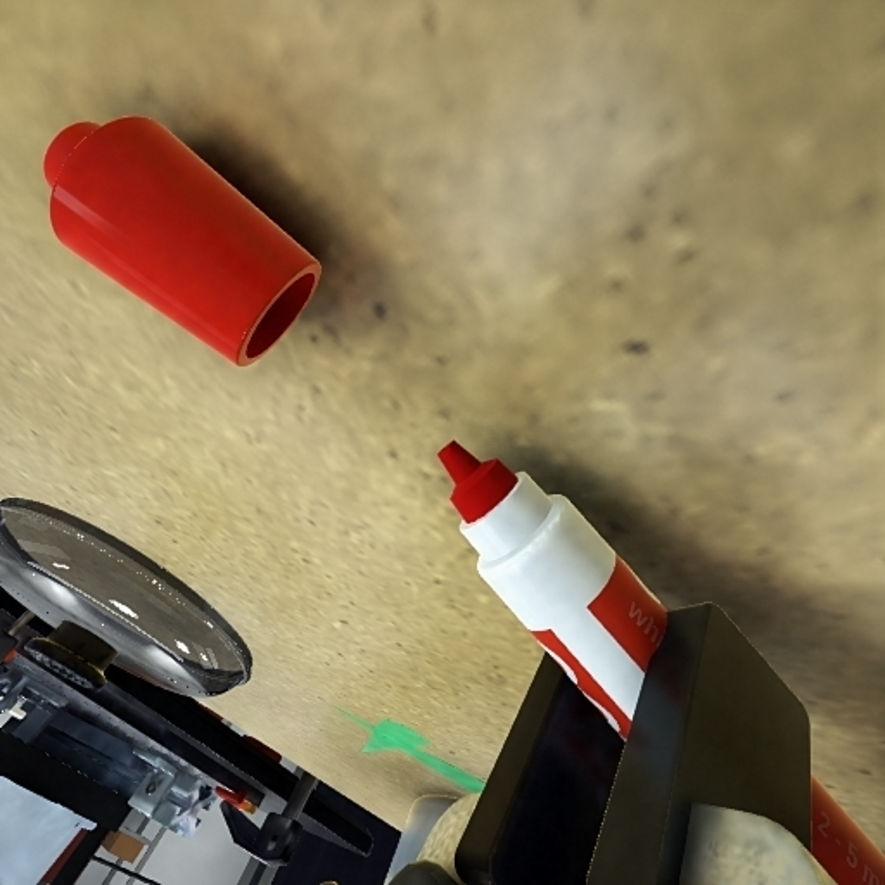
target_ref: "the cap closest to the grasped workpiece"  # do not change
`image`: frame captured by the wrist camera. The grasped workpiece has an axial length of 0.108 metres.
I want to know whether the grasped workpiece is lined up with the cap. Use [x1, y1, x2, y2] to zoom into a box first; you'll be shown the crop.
[250, 100, 720, 570]
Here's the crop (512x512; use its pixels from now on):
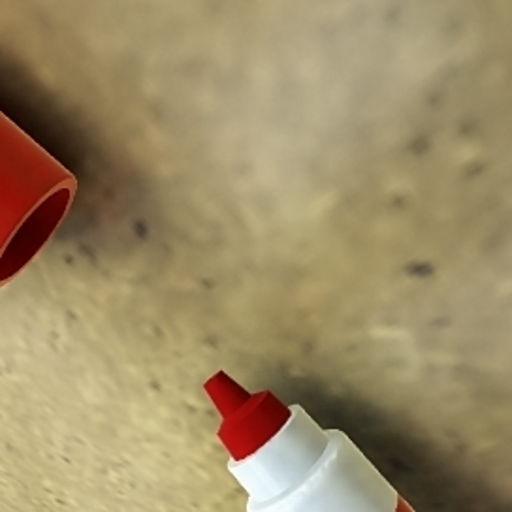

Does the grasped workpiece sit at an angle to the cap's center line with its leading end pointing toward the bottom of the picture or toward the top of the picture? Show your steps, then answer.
Leading end at [211, 377]
20 mm back along its center line: [312, 492]
If it were straight, that would be at [326, 467]
The difference has a component of 28.0 px toward the bottom of the picture
At about 7.51 px/mm, that's 28.0 / 7.51 = 3.7 mm
Its tail end leans asin(3.7 / 20) = 11° that way, so its leading end points toward the top of the picture
Answer: Up

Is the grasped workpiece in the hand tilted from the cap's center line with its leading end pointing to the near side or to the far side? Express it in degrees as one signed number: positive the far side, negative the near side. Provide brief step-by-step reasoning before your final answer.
If it were straight, the grasped workpiece would be seen about 100° from end-on
It's seen about 93° from end-on
Its tail end leans 100 - 93 = 7° to the near side, so its leading end points to the far side
Answer: 7

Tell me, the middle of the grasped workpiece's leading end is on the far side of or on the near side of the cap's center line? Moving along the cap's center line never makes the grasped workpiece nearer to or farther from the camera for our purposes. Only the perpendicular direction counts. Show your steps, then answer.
Leading end at [211, 377], cap at [33, 235]
Gap along the axis ≈ 27.2 mm
Pushed straight in, it lands at [36, 241]
Its miss has a component of 6.2 px to the far side
Scale that way ≈ 2.06 px/mm
Offset = 6.2 / 2.06 = 3.0 mm
Answer: Far side
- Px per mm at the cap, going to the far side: 2.2
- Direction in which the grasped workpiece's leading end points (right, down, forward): [-0.66, -0.75, -0.05]
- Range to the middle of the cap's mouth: 6.6 cm
